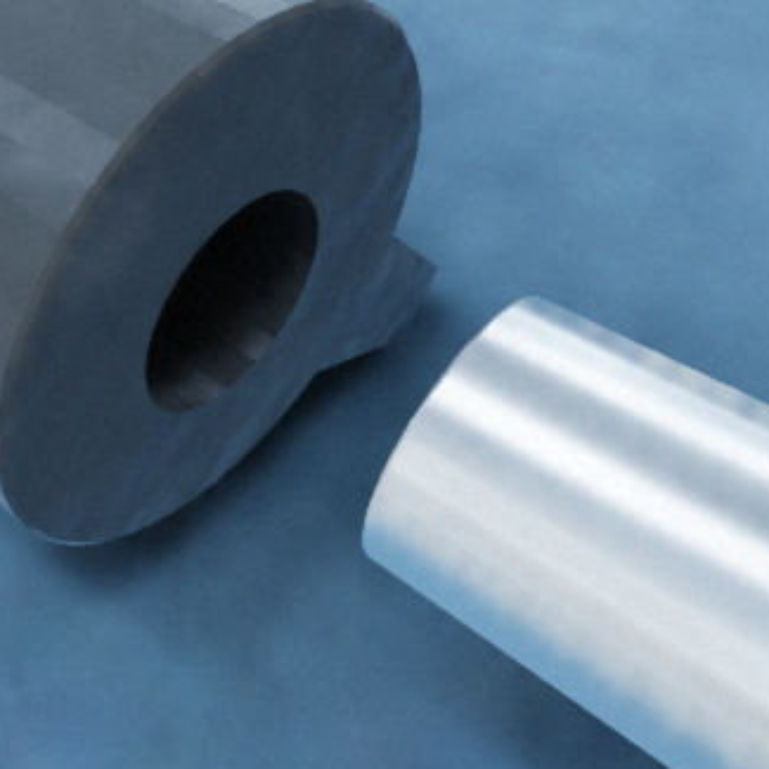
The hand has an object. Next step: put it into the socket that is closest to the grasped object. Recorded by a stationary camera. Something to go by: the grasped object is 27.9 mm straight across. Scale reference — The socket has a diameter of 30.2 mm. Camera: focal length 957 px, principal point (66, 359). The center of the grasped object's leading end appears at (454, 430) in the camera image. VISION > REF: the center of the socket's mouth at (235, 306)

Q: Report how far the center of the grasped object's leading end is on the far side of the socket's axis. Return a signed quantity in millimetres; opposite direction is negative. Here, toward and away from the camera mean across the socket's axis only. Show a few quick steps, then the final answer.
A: Leading end at (454, 430), socket at (235, 306)
Gap along the axis ≈ 30.9 mm
Pushed straight in, it lands at (205, 271)
Its miss has a component of 44.0 px to the near side
Scale that way ≈ 4.05 px/mm
Offset = 44.0 / 4.05 = 10.9 mm
So: -10.9

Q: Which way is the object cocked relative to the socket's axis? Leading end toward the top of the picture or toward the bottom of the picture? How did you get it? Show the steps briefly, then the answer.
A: Leading end at (454, 430)
20 mm back along its center line: (678, 561)
If it were straight, that would be at (671, 570)
The difference has a component of 11.0 px toward the top of the picture
At about 12.63 px/mm, that's 11.0 / 12.63 = 0.9 mm
Its back end leans asin(0.9 / 20) = 3° that way, so its leading end points toward the bottom of the picture
So: Down

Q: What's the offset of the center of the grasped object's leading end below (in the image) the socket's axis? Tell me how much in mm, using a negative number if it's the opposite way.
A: -1.5

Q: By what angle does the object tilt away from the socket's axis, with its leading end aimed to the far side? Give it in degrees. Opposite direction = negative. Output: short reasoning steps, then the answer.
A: If it were straight, the object would be seen about 78° from end-on
It's seen about 77° from end-on
Its back end leans 78 - 77 = 1° to the near side, so its leading end points to the far side
So: +1
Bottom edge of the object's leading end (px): (370, 556)
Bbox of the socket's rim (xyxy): [145, 189, 317, 412]
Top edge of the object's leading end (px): (540, 300)
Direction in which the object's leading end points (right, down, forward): [-0.67, -0.48, 0.56]
